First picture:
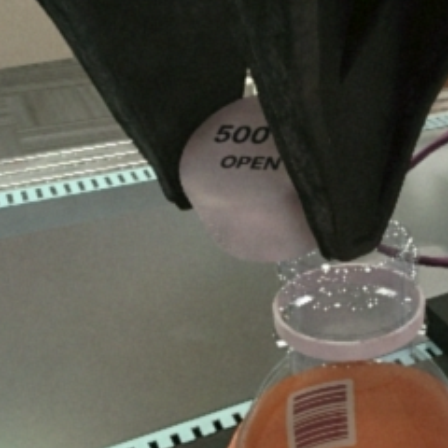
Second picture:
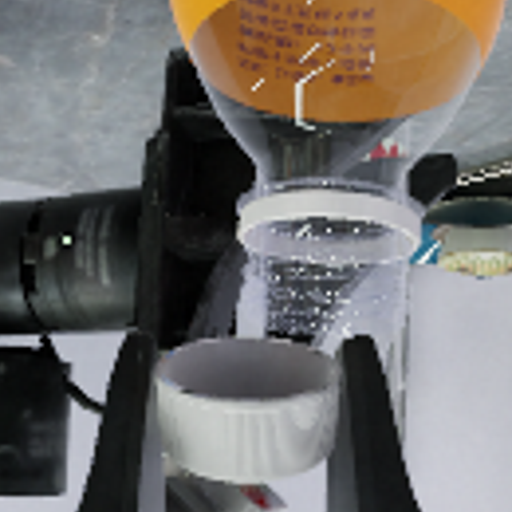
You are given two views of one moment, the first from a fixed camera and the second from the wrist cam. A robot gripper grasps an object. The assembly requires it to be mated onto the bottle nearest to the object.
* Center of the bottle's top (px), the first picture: [346, 240]
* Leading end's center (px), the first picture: [284, 197]
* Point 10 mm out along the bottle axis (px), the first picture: [344, 192]
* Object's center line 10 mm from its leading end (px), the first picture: [265, 161]
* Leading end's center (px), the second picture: [248, 366]
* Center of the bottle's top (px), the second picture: [326, 325]
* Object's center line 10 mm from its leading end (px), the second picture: [247, 421]
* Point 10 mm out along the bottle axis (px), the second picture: [324, 387]
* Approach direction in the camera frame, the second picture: [0.05, -0.99, 0.09]
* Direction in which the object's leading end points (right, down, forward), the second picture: [0.04, -0.93, -0.37]
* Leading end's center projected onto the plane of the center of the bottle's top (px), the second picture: [250, 323]
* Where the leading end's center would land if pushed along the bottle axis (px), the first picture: [286, 230]
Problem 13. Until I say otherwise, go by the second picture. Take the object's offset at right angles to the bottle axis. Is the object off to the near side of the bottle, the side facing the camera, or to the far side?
far
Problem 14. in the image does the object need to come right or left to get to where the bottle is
right
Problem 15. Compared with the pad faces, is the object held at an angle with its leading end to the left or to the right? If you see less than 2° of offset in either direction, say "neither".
neither
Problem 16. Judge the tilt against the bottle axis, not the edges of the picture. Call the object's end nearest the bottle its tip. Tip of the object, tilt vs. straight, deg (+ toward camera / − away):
27°
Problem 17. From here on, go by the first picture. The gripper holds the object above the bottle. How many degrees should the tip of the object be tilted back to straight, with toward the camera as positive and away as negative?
+23°
